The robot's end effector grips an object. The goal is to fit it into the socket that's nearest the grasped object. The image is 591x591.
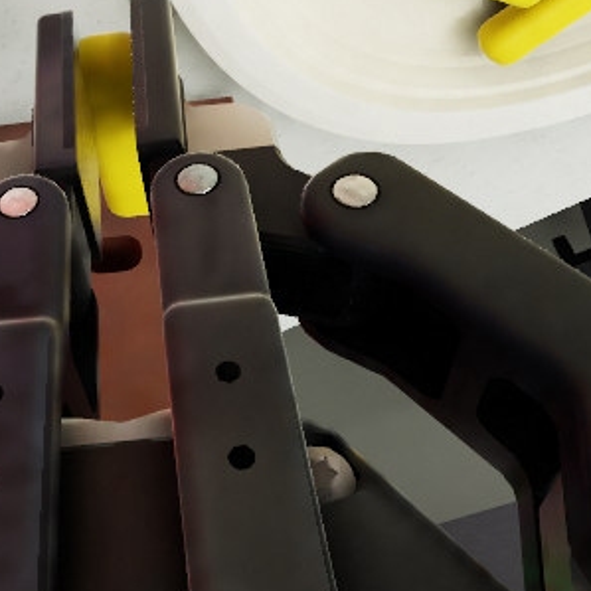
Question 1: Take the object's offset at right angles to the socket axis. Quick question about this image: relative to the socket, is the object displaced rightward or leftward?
It's displaced rightward.

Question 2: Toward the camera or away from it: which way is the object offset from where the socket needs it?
Toward

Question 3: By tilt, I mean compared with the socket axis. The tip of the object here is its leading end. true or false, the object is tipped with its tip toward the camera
false
